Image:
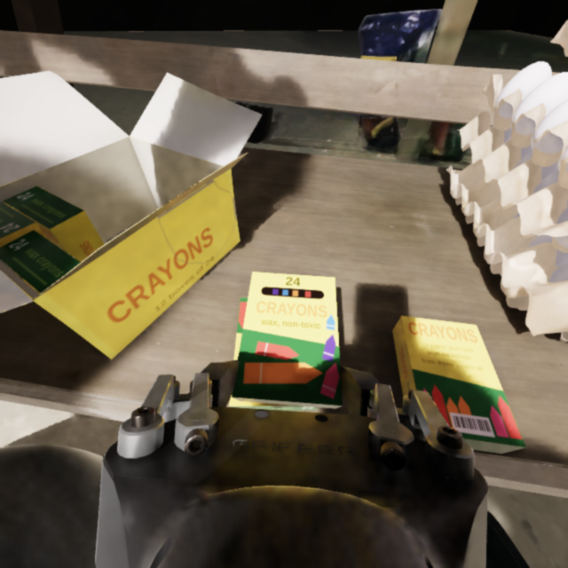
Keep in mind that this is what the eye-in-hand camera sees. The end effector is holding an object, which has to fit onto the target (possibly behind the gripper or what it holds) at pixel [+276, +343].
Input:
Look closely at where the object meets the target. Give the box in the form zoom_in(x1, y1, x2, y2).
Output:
zoom_in(180, 270, 400, 490)
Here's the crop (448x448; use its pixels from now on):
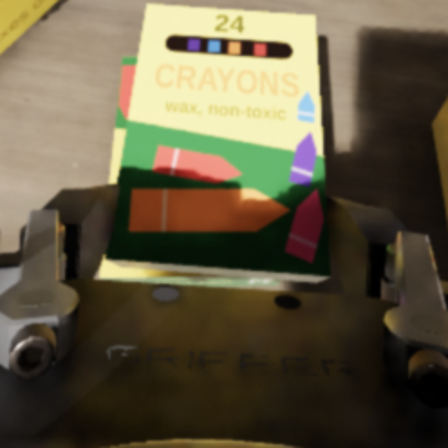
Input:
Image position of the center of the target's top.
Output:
(195, 150)
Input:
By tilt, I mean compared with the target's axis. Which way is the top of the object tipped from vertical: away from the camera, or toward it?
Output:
toward
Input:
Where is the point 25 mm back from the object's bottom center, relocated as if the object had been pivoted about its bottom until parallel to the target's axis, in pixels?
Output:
(229, 112)
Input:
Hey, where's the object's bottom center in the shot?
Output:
(225, 143)
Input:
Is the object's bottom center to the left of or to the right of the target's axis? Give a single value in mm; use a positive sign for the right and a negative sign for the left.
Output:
11.8
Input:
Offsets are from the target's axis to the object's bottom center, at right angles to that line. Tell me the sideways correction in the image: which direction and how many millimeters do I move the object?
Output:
Left, 11.8 mm
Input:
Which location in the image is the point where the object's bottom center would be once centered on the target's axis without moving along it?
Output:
(195, 140)
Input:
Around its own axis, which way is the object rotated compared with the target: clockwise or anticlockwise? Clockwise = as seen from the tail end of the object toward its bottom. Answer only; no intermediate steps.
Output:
Clockwise
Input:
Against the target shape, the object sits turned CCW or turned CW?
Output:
CW
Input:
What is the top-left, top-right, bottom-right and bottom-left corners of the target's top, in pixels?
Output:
(121, 55), (267, 56), (292, 275), (97, 278)
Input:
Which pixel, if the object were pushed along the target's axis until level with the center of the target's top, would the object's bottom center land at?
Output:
(223, 153)
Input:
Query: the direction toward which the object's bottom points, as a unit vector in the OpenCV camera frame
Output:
[-0.02, 0.55, 0.84]
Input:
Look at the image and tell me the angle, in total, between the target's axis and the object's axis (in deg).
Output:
5°
